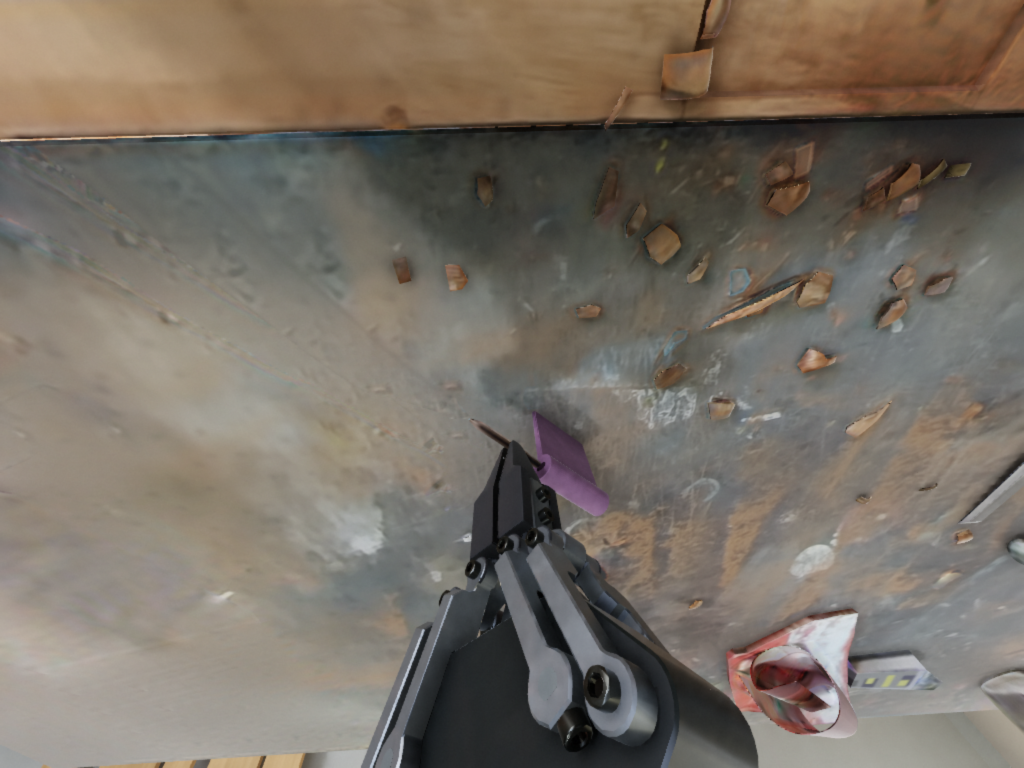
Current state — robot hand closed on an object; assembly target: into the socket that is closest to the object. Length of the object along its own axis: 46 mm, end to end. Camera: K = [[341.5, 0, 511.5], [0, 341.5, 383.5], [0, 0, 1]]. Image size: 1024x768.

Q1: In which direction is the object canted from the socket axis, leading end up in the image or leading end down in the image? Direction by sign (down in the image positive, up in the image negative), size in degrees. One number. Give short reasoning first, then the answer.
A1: Leading end at (538, 465)
30 mm back along its center line: (495, 436)
If it were straight, that would be at (493, 436)
The difference has a component of 1.0 px up in the image
At about 2.07 px/mm, that's 1.0 / 2.07 = 0.5 mm
Its back end leans asin(0.5 / 30) = 1° that way, so its leading end points down in the image
Answer: 1
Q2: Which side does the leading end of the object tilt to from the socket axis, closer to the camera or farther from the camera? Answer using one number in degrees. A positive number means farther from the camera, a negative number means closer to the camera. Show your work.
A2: Leading end at (538, 465)
30 mm back along its center line: (495, 436)
If it were straight, that would be at (493, 436)
The difference has a component of 1.0 px closer to the camera
At about 0.79 px/mm, that's 1.0 / 0.79 = 1.3 mm
Its back end leans asin(1.3 / 30) = 2° that way, so its leading end points farther from the camera
Answer: 2
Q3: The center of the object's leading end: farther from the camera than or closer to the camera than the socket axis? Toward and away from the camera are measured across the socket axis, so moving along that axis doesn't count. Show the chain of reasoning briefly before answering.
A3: Leading end at (538, 465), socket at (541, 466)
Gap along the axis ≈ 0.2 mm
Pushed straight in, it lands at (538, 465)
Its miss has a component of 2.5 px farther from the camera
Scale that way ≈ 1.03 px/mm
Offset = 2.5 / 1.03 = 2.4 mm
Answer: farther
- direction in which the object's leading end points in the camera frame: [0.74, 0.56, 0.38]
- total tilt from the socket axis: 3°
